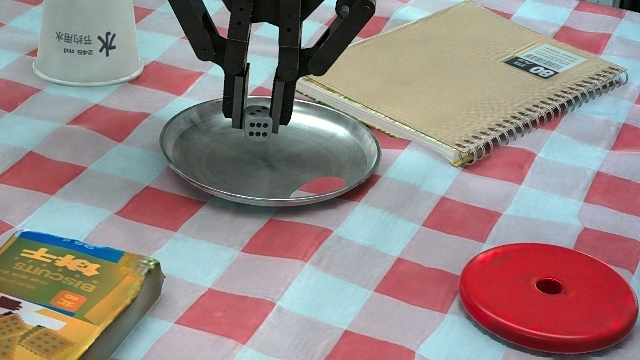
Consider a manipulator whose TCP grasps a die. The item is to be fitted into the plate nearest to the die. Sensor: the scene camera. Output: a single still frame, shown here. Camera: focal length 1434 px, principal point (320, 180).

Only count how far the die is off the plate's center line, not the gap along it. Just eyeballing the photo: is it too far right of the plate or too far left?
It's too far left.

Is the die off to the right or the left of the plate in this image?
The left

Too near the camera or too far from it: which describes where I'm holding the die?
Too far from it.

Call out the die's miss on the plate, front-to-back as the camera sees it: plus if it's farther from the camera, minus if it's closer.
+7.2 mm

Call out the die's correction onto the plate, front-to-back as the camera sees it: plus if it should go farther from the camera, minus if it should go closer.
-7.2 mm
